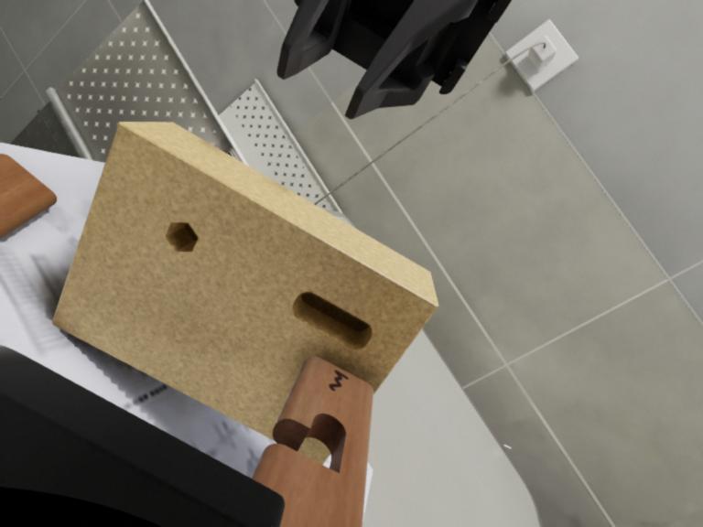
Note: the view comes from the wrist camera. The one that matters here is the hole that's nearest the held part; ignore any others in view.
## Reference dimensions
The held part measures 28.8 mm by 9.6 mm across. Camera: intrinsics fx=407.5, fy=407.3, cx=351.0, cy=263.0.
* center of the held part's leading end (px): (337, 380)
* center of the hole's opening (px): (332, 321)
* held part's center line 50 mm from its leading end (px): (312, 478)
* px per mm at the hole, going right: 2.7
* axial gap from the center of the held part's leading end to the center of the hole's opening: 6 mm
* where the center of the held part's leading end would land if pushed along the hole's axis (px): (339, 370)

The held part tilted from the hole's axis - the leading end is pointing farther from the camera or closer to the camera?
farther

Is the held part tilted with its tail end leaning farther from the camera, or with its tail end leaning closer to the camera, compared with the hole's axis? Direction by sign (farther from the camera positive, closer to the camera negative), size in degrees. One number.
-6

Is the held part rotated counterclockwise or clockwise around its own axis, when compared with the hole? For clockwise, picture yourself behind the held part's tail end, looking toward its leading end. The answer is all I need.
counterclockwise

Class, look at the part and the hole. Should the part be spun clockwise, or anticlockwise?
clockwise

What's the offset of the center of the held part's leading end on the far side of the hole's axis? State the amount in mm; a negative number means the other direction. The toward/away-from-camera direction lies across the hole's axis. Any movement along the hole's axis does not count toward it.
20

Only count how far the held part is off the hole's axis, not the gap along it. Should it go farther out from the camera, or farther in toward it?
Farther in toward the camera, 20 mm.

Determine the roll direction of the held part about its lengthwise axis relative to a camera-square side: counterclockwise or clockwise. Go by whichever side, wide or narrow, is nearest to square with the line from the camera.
clockwise
